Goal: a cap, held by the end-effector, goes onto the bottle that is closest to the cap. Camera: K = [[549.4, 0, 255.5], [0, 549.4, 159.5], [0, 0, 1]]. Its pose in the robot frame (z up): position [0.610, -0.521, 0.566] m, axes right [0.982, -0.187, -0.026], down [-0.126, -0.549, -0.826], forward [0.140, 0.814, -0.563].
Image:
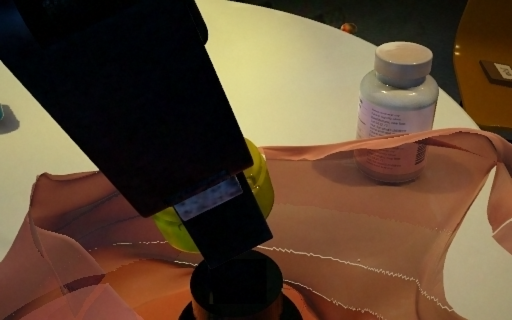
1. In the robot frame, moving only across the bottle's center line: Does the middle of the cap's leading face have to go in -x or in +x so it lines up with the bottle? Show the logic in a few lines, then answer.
Move right ≈ 4.8 mm, along [1.00, -0.09, 0.00]
Move away from the camera ≈ -8.4 mm, along [0.09, 1.00, 0.00]
x: 4.8 × 1.0 + -8.4 × 0.09 = 4.0 mm
Answer: +x
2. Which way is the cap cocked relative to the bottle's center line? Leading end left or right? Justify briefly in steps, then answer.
Leading end at (216, 207)
10 mm back along its center line: (207, 185)
If it were straight, that would be at (214, 183)
The difference has a component of 7.8 px left
At about 3.1 px/mm, that's 7.8 / 3.1 = 2.5 mm
Its top leans asin(2.5 / 10) = 14° that way, so its leading end points right
Answer: Right
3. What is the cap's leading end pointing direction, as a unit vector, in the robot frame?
[0.25, 0.01, -0.97]
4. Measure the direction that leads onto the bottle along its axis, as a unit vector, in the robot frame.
[0.00, 0.00, -1.00]
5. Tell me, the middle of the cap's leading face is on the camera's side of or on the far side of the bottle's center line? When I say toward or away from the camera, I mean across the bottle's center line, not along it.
Far side
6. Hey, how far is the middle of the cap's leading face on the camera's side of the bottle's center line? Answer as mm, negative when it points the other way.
-8.4
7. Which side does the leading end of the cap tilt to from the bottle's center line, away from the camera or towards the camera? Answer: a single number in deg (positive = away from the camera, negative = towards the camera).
2
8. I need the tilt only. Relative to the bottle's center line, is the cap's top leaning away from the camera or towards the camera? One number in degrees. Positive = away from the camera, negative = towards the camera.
-2
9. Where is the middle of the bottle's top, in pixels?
(236, 280)
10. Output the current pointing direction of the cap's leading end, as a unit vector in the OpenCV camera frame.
[0.27, 0.76, 0.59]
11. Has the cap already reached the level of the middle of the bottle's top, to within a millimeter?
No
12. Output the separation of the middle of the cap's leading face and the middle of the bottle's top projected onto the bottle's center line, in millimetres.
26.5 mm
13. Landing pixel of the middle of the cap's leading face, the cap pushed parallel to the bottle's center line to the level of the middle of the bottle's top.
(221, 264)
